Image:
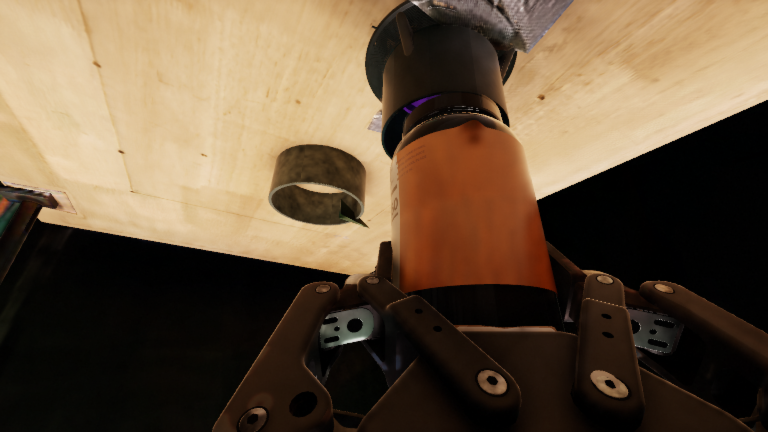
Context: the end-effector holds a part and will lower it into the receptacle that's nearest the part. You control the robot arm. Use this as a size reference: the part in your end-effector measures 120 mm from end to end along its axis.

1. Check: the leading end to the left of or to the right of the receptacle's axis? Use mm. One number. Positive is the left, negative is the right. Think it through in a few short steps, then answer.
Leading end at (449, 128), receptacle at (443, 140)
Gap along the axis ≈ 4.7 mm
Pushed straight in, it lands at (449, 122)
Its miss has a component of 7.4 px to the right
Scale that way ≈ 1.67 px/mm
Offset = 7.4 / 1.67 = 4.4 mm
=> -4.4
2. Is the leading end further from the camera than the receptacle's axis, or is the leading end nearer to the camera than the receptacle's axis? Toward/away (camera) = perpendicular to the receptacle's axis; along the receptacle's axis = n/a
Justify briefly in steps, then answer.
Leading end at (449, 128), receptacle at (443, 140)
Gap along the axis ≈ 4.7 mm
Pushed straight in, it lands at (449, 122)
Its miss has a component of 17.3 px nearer to the camera
Scale that way ≈ 1.08 px/mm
Offset = 17.3 / 1.08 = 16.0 mm
=> nearer
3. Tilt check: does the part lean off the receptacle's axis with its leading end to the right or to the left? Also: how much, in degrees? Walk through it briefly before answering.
Leading end at (449, 128)
50 mm back along its center line: (458, 204)
If it were straight, that would be at (456, 204)
The difference has a component of 2.1 px to the right
At about 1.99 px/mm, that's 2.1 / 1.99 = 1.1 mm
Its rear end leans asin(1.1 / 50) = 1° that way, so its leading end points to the left
=> 1 degree left
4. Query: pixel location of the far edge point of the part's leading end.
(451, 156)
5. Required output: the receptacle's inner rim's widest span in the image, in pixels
123
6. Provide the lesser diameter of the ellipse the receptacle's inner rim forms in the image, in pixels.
78
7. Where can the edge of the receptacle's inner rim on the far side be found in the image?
(446, 172)
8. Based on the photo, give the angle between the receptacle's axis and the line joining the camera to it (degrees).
51
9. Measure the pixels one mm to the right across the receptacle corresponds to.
1.6
